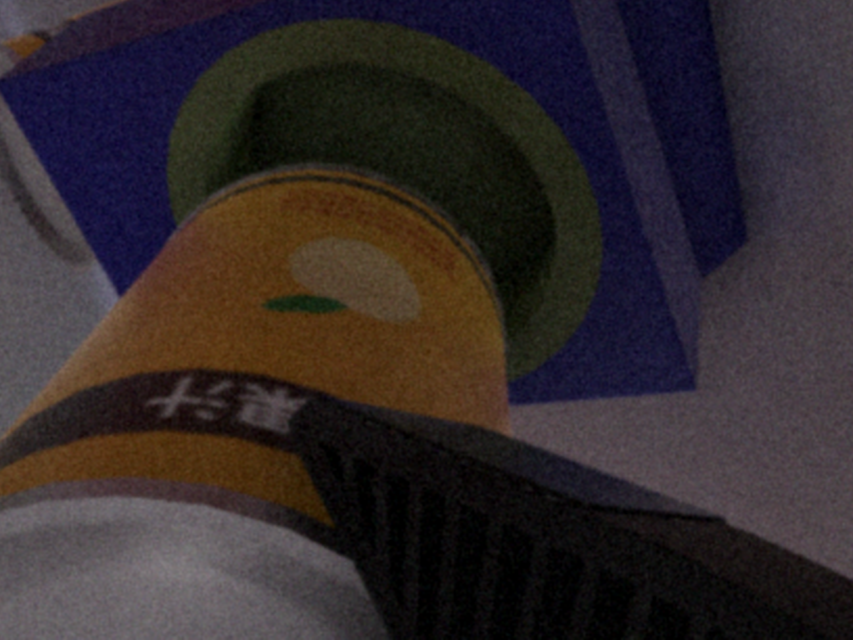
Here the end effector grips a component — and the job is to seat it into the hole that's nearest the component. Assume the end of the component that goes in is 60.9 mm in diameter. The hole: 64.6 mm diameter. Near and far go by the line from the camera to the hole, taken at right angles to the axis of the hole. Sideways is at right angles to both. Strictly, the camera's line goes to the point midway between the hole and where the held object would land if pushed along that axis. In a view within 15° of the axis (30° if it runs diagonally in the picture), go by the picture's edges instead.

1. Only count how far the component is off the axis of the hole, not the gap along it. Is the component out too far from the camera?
Yes
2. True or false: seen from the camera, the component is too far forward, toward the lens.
False
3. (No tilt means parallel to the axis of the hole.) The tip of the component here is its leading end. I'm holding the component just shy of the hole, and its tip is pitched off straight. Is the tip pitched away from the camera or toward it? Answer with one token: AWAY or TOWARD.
AWAY
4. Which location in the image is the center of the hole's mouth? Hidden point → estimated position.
(372, 227)
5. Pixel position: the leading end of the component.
(322, 339)
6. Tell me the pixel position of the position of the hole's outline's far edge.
(314, 341)
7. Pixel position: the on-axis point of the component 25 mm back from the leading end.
(298, 413)
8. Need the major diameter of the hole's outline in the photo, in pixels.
367
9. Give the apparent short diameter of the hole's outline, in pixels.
284
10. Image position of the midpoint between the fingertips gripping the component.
(152, 590)
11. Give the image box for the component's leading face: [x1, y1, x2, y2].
[144, 163, 505, 500]
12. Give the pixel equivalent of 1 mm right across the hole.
5.6
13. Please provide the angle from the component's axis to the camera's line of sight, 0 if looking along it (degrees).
26
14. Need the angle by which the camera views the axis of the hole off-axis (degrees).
40
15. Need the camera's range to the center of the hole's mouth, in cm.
17.9 cm
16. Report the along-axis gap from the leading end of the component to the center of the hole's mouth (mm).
19.8
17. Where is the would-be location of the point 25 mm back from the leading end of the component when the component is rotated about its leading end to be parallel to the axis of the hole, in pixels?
(265, 451)
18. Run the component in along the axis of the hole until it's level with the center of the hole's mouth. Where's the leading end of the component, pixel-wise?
(358, 268)
